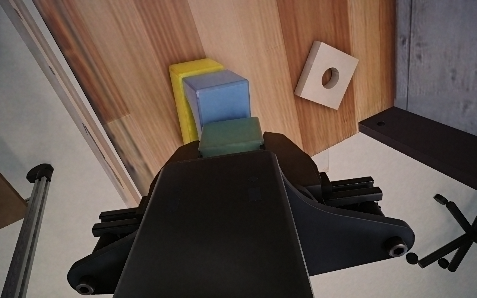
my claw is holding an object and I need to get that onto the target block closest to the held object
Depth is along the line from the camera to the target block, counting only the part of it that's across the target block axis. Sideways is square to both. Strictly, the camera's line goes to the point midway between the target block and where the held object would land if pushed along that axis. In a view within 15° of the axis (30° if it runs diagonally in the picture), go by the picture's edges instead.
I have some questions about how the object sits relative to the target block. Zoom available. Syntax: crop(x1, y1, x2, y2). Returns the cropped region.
crop(110, 40, 340, 270)
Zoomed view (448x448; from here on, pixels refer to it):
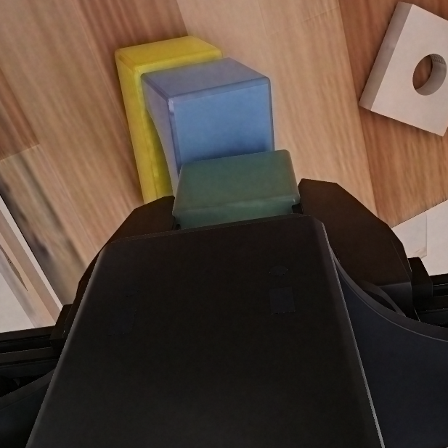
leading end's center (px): (242, 201)
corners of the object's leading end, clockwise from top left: (180, 161), (289, 146), (299, 238), (199, 252)
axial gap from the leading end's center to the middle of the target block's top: 7.4 mm
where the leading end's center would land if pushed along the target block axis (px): (231, 191)
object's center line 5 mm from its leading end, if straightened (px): (249, 209)
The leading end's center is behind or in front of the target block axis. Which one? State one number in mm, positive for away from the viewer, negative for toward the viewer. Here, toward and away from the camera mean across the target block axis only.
0.2
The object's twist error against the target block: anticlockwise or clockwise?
The twist error is anticlockwise.
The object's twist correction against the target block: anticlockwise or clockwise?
The twist correction is clockwise.
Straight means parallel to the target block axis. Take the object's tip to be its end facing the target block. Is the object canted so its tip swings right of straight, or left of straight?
Right
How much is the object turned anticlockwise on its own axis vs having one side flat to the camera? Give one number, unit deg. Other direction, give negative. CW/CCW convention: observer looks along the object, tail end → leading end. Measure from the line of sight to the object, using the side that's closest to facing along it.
6
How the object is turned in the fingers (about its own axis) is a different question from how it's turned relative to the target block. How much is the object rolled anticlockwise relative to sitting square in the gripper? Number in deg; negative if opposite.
-1
